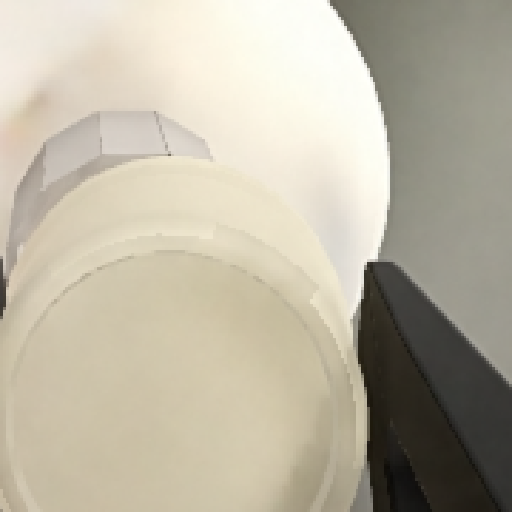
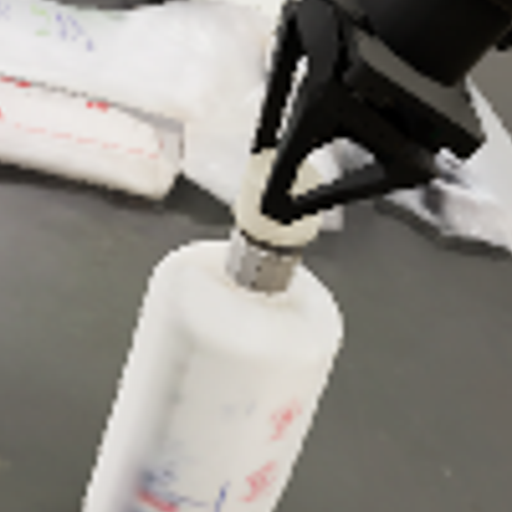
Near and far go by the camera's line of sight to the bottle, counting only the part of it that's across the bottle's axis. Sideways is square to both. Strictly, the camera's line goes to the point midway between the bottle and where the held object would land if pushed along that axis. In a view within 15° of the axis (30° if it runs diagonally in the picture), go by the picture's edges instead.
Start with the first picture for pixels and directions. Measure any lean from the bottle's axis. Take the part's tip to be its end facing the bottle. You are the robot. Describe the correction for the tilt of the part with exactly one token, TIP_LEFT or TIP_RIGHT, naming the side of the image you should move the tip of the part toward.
TIP_LEFT

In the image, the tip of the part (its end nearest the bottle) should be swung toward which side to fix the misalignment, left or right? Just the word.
left

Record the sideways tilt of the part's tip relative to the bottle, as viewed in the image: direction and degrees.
Right, 6°

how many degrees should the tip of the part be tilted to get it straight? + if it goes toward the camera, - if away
+8°

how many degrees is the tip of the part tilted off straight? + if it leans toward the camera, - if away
-8°

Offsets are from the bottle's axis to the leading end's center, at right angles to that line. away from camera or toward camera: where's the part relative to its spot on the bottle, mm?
away from camera, 3.2 mm

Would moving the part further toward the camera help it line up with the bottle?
Yes

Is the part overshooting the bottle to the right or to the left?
right
